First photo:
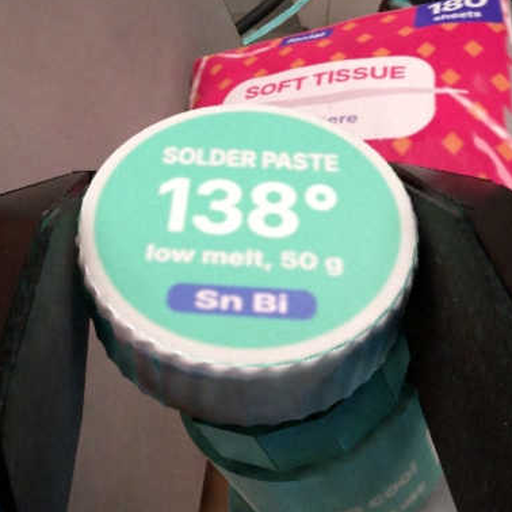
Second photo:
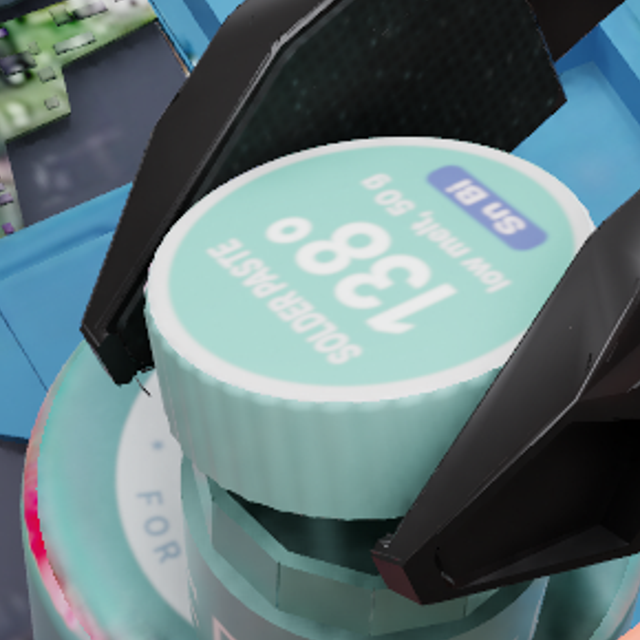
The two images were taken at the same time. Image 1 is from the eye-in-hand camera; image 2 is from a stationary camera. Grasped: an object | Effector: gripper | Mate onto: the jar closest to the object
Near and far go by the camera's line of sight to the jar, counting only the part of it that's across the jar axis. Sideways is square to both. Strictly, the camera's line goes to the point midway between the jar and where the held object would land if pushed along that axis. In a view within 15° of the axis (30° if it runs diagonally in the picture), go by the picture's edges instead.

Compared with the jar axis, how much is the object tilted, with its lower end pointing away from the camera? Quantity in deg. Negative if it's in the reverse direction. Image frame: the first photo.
+13
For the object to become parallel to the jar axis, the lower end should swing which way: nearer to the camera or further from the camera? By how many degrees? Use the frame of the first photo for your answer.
nearer, 13 deg
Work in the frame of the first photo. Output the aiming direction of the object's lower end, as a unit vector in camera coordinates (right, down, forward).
[0.01, 0.69, 0.73]
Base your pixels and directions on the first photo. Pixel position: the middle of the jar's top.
(271, 317)
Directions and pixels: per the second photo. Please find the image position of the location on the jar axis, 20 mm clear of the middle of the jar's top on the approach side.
(391, 299)
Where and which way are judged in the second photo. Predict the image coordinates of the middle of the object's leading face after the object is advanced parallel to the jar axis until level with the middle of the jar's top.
(383, 428)
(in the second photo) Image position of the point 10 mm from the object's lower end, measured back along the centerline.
(374, 281)
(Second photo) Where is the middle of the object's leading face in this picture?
(388, 377)
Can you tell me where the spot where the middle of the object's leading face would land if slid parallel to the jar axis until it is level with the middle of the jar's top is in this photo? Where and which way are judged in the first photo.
(268, 319)
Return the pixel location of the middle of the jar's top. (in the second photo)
(379, 425)
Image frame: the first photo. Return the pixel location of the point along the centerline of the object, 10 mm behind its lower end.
(246, 226)
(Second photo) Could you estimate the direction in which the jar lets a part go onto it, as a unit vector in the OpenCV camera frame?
[-0.10, 0.49, 0.86]
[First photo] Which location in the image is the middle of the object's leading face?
(244, 278)
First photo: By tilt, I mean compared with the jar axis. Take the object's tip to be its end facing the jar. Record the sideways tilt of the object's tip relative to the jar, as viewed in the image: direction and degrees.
Left, 18°
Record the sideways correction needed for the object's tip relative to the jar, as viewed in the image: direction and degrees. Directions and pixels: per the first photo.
Right, 18°
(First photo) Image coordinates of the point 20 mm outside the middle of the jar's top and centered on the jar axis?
(211, 215)
